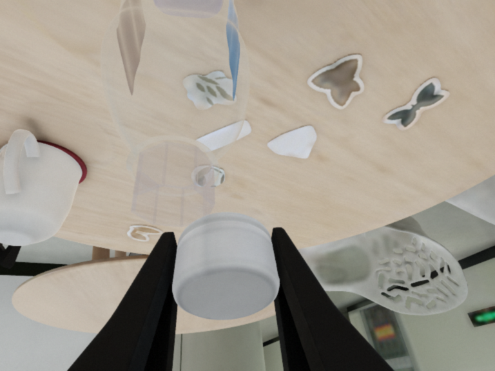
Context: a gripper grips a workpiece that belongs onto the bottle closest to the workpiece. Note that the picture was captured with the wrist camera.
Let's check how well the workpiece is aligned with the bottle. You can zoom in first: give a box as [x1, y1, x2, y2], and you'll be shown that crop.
[100, 70, 370, 340]
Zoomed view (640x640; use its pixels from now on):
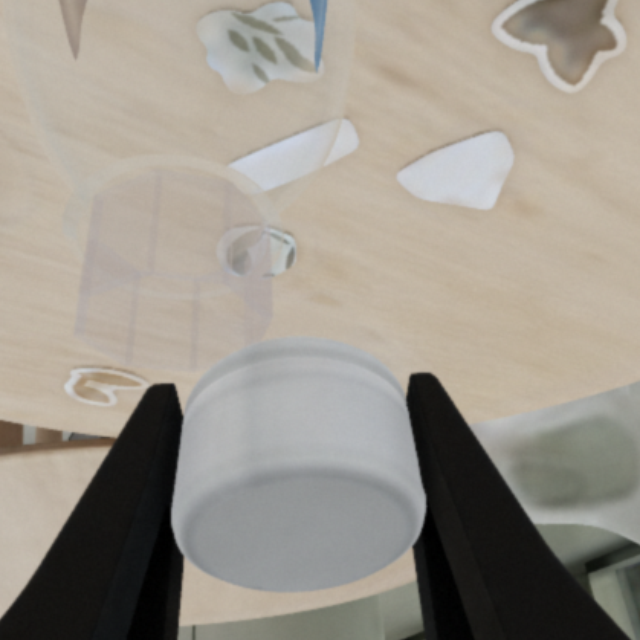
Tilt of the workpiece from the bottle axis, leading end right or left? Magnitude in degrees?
2° right
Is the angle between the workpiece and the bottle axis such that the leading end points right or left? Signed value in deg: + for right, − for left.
2
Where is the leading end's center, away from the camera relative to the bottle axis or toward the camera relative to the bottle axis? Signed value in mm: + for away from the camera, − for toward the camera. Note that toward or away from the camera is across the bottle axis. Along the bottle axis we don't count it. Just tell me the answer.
11.9
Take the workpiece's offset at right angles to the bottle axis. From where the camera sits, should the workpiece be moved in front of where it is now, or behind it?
in front
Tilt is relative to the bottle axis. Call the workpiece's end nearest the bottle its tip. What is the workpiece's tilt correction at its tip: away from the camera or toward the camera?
The tip needs 14° toward the camera.
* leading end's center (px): (296, 403)
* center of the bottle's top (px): (173, 326)
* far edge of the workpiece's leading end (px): (290, 465)
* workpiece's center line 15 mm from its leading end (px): (299, 492)
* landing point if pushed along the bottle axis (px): (294, 365)
